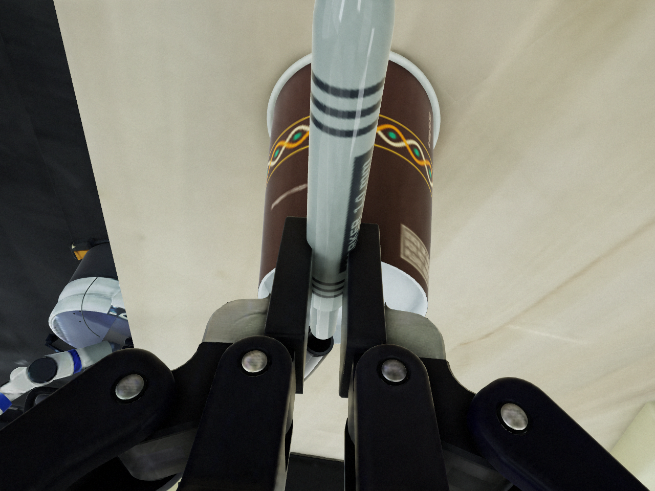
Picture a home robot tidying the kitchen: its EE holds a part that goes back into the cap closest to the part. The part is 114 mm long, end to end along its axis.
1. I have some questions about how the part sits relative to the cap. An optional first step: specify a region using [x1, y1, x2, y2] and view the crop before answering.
[280, 280, 390, 390]
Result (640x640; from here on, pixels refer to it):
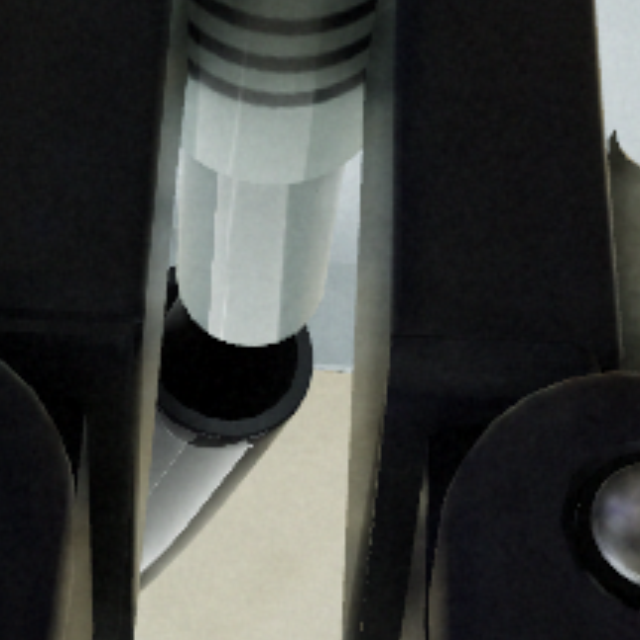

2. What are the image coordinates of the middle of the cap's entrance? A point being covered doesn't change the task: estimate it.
(222, 344)

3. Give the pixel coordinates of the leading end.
(251, 275)

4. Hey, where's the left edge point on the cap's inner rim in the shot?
(144, 334)

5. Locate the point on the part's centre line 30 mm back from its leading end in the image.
(274, 42)

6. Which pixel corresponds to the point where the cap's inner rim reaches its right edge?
(298, 355)

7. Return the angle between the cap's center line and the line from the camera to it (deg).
29.5°

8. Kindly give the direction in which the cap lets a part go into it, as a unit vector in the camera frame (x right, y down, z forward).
[-0.30, 0.59, 0.75]

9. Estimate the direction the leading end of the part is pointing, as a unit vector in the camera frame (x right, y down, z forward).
[-0.05, 0.56, 0.83]

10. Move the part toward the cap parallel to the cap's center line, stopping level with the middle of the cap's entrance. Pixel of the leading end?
(192, 361)

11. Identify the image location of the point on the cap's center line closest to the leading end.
(282, 258)

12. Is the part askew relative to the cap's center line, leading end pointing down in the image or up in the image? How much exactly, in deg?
up, 4.3°

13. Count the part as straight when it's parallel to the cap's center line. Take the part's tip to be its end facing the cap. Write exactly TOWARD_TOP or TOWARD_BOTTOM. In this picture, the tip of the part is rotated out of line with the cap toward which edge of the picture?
TOWARD_TOP

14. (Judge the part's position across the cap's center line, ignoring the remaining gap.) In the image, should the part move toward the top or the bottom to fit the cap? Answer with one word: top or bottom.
top

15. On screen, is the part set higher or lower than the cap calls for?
lower

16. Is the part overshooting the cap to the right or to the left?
left

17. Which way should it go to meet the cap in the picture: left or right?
Right

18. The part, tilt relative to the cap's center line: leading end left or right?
right
